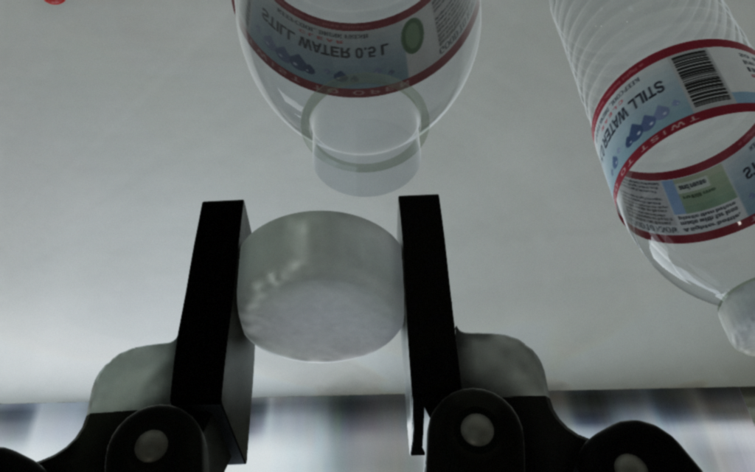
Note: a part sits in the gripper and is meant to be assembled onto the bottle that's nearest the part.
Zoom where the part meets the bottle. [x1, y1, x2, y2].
[30, 0, 450, 420]
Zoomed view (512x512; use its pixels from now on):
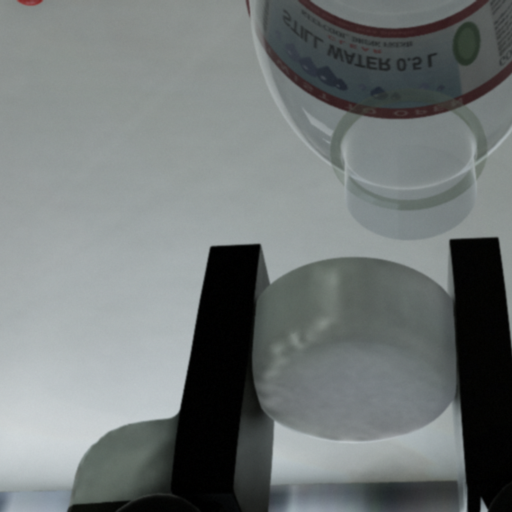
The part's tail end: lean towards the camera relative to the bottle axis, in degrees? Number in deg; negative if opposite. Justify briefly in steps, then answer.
Leading end at [355, 323]
10 mm back along its center line: [355, 383]
If it were straight, that would be at [355, 384]
The difference has a component of 0.5 px nearer to the camera
At about 4.21 px/mm, that's 0.5 / 4.21 = 0.1 mm
Its tail end leans asin(0.1 / 10) = 1° that way, so its leading end points further from the camera
=> 1
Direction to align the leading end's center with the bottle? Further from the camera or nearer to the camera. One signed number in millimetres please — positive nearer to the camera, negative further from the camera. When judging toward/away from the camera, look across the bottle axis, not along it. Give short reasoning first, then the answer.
Leading end at [355, 323], bottle at [410, 195]
Gap along the axis ≈ 32.0 mm
Pushed straight on, it lands at [357, 166]
Its miss has a component of 29.6 px nearer to the camera
Scale that way ≈ 4.43 px/mm
Offset = 29.6 / 4.43 = 6.7 mm
=> -6.7
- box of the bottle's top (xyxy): [345, 144, 477, 239]
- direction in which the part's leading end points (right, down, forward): [-0.04, -0.76, 0.65]
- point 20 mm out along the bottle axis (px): [415, 286]
